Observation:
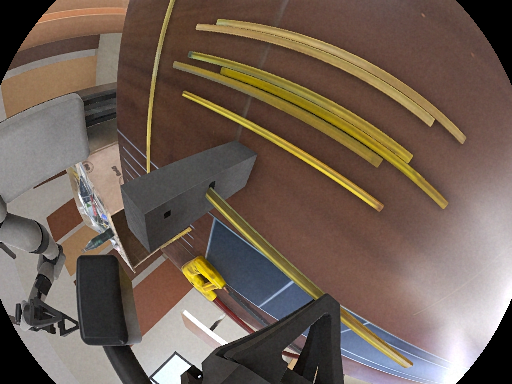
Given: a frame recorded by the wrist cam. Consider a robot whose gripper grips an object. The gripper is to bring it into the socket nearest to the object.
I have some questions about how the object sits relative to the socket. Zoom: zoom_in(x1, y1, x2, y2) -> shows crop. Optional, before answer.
zoom_in(160, 150, 260, 250)
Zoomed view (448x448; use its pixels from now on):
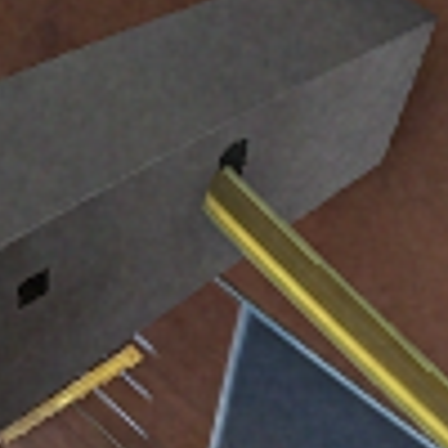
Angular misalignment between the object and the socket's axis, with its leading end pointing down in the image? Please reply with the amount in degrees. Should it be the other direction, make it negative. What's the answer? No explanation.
-7
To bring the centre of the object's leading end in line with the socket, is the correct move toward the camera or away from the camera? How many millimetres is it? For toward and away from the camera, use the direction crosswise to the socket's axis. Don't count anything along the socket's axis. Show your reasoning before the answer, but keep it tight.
Leading end at (216, 189), socket at (230, 170)
Gap along the axis ≈ 1.3 mm
Pushed straight in, it lands at (210, 185)
Its miss has a component of 6.5 px toward the camera
Scale that way ≈ 2.48 px/mm
Offset = 6.5 / 2.48 = 2.6 mm
So: Away, 2.6 mm
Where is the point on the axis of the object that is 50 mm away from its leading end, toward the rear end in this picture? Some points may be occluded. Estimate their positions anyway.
(426, 397)
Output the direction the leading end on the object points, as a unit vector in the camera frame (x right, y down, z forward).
[-0.72, -0.64, 0.27]
